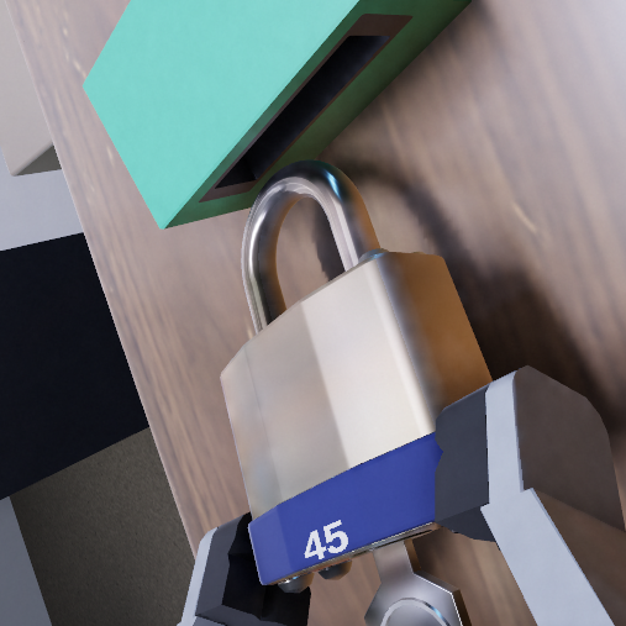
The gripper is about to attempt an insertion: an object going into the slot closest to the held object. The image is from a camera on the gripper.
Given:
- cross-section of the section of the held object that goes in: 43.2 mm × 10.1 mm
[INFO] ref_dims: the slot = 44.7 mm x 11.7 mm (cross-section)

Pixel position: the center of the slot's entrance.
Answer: (296, 118)
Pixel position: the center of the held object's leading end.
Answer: (278, 176)
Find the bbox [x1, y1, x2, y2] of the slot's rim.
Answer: [213, 35, 391, 188]
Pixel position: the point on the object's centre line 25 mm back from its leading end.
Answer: (311, 285)
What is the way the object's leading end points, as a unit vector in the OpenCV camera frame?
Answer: [-0.29, -0.86, 0.43]
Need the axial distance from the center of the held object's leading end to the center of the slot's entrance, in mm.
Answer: 2.9
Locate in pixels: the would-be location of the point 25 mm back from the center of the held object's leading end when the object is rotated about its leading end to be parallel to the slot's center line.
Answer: (340, 280)
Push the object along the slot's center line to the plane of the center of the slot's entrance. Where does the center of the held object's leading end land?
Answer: (271, 164)
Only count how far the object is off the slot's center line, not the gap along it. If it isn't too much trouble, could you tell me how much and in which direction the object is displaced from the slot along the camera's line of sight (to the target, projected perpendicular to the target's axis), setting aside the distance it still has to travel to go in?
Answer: 15.2 mm away from the camera
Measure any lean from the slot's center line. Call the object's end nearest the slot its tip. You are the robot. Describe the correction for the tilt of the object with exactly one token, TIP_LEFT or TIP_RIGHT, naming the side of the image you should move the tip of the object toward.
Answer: TIP_LEFT
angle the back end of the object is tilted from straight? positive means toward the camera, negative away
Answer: +14°
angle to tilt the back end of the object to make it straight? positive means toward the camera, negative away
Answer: -14°
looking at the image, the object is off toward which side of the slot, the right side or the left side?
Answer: the left side
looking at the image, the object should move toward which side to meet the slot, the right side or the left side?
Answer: the right side
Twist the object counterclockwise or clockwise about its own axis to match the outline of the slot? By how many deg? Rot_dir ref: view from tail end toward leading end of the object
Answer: 1 deg counterclockwise
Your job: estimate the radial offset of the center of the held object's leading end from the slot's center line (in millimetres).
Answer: 17.5
